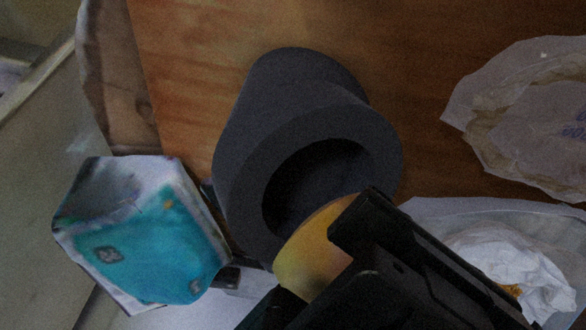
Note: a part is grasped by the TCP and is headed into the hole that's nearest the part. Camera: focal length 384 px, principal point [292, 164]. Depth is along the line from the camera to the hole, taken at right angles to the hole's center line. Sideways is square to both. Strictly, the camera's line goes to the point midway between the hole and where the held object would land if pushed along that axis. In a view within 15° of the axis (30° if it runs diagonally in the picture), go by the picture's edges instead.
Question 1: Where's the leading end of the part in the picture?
[317, 228]
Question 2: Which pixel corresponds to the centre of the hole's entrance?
[321, 194]
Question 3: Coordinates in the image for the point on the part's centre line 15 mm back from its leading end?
[336, 250]
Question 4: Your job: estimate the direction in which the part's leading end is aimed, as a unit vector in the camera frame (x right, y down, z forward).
[-0.60, -0.66, 0.46]
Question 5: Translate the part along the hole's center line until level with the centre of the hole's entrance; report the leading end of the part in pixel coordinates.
[309, 216]
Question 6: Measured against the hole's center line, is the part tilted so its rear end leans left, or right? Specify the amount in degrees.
right, 6°
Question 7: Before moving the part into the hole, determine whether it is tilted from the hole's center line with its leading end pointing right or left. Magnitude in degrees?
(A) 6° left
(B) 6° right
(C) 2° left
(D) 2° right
A
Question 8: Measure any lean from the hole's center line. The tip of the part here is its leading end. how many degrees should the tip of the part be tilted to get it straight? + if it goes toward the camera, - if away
-23°
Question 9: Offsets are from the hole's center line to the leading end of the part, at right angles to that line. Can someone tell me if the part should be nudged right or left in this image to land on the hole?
It should be nudged right.
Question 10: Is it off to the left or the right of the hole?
left
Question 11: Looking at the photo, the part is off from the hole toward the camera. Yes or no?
No
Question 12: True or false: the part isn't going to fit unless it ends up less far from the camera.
True
